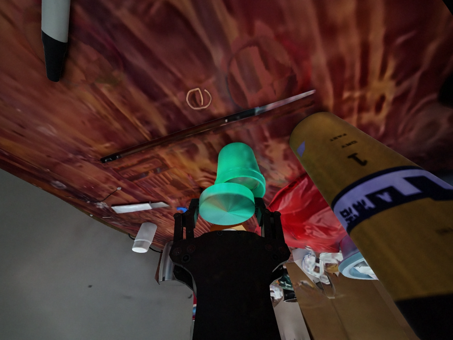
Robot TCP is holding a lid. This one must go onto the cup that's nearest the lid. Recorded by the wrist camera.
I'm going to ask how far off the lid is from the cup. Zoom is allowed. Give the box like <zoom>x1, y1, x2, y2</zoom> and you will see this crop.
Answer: <zoom>170, 110, 310, 250</zoom>
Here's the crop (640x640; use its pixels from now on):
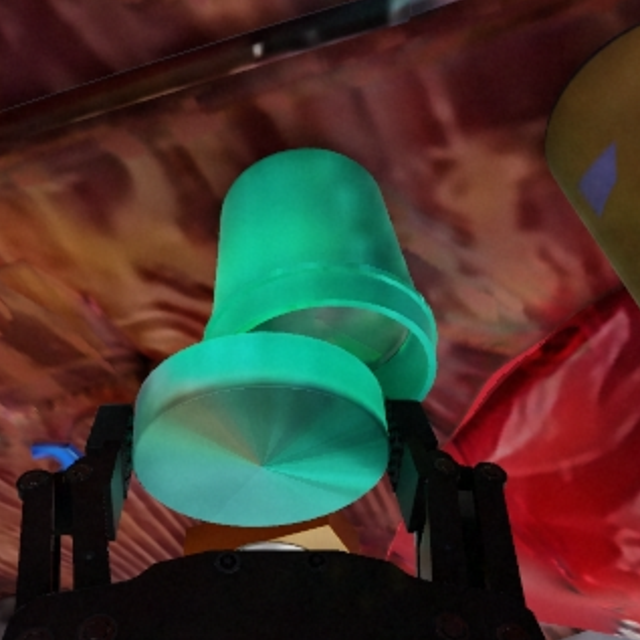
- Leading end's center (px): (259, 415)
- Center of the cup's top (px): (322, 380)
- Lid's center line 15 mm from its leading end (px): (261, 465)
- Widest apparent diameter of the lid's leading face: 248 px
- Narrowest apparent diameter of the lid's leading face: 147 px
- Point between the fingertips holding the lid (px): (259, 418)
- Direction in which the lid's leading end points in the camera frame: [-0.03, -0.67, 0.74]
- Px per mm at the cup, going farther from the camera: 2.4
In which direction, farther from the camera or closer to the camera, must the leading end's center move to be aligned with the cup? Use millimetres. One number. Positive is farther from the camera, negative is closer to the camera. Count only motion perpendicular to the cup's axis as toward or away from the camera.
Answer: -8
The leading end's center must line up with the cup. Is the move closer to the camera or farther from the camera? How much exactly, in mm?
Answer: Closer, 8 mm
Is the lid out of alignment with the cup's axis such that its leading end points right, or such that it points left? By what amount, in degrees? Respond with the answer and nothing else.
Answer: 0°
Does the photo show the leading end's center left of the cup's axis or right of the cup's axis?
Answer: Left
